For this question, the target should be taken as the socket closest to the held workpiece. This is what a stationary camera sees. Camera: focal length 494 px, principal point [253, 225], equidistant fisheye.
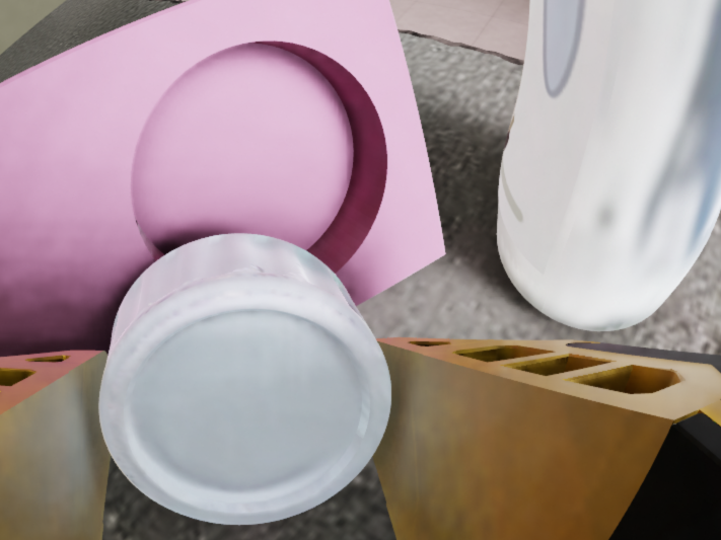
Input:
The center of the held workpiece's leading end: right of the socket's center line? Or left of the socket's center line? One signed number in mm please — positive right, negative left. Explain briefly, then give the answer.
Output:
Leading end at [237, 356], socket at [271, 181]
Gap along the axis ≈ 8.8 mm
Pushed straight in, it lands at [224, 332]
Its miss has a component of 48.3 px left
Scale that way ≈ 5.14 px/mm
Offset = 48.3 / 5.14 = 9.4 mm
Answer: -9.4
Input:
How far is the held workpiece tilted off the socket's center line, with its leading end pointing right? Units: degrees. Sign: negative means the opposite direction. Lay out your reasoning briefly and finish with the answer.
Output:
Leading end at [237, 356]
20 mm back along its center line: [247, 414]
If it were straight, that would be at [278, 426]
The difference has a component of 29.7 px left
At about 6.55 px/mm, that's 29.7 / 6.55 = 4.5 mm
Its back end leans asin(4.5 / 20) = 13° that way, so its leading end points right
Answer: 13
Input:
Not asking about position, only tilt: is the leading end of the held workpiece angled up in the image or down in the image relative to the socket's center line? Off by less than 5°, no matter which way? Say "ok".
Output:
Down
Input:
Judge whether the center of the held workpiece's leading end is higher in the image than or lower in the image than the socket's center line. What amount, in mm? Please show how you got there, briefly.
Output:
Leading end at [237, 356], socket at [271, 181]
Gap along the axis ≈ 8.8 mm
Pushed straight in, it lands at [224, 332]
Its miss has a component of 144.9 px down in the image
Scale that way ≈ 4.9 px/mm
Offset = 144.9 / 4.9 = 29.6 mm
Answer: Lower, 29.6 mm
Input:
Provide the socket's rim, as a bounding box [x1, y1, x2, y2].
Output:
[131, 41, 387, 306]
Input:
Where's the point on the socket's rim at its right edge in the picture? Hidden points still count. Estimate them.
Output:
[387, 172]
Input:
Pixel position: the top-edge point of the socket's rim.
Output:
[272, 40]
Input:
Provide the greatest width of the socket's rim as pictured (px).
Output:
272 px
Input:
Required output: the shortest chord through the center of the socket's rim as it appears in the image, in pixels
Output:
248 px
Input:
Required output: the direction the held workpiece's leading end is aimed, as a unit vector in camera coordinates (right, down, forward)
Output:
[-0.10, -0.18, 0.98]
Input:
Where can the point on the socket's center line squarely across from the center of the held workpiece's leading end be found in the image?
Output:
[290, 194]
